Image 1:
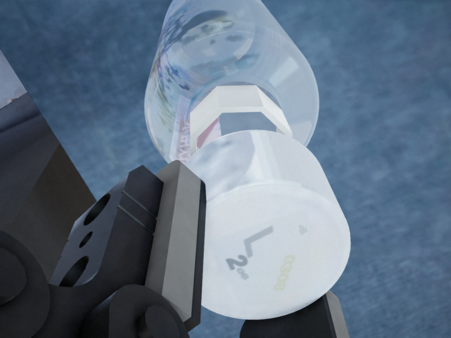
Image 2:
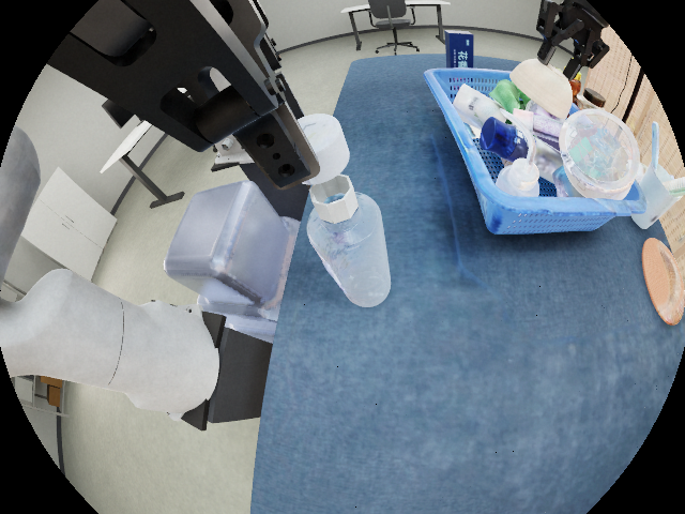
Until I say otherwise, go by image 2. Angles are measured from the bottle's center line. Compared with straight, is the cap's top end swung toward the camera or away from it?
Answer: The top end is swung toward the camera.
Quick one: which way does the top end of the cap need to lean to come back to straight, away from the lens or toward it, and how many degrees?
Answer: Away from the lens, 6°
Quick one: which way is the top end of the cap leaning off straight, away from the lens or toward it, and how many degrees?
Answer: Toward the lens, 6°
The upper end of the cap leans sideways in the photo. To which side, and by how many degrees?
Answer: Left, 2°
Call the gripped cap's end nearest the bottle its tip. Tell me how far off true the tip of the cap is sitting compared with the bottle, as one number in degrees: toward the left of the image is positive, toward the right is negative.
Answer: -2°
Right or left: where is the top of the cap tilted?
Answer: left
